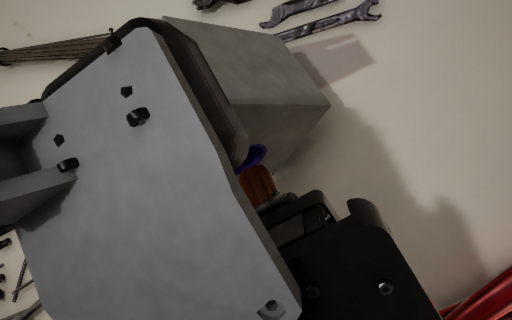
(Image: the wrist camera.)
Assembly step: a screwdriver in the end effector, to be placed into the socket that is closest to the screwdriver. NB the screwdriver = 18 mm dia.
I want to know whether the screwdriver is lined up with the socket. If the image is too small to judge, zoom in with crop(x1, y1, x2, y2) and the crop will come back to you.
crop(180, 120, 280, 220)
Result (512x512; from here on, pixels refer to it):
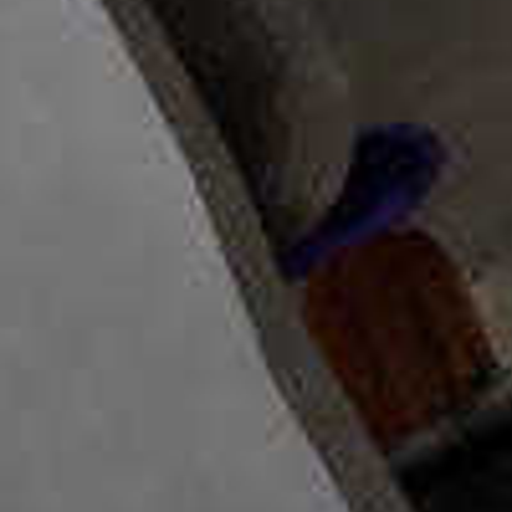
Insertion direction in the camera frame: [-0.47, -0.77, 0.42]
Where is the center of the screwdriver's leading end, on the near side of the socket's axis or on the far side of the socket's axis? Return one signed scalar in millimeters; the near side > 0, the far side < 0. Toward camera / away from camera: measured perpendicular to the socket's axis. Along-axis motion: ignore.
-4.3
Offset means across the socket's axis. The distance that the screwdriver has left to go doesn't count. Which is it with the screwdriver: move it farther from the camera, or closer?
Move it closer to the camera, 4.3 mm.
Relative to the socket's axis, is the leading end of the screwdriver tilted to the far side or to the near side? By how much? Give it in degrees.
0 degrees
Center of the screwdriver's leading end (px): [370, 267]
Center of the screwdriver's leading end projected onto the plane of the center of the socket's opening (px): [342, 220]
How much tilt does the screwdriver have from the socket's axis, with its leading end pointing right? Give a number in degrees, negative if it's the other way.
7
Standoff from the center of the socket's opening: 6.2 mm
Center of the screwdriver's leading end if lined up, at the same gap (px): [354, 256]
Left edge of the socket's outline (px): [227, 267]
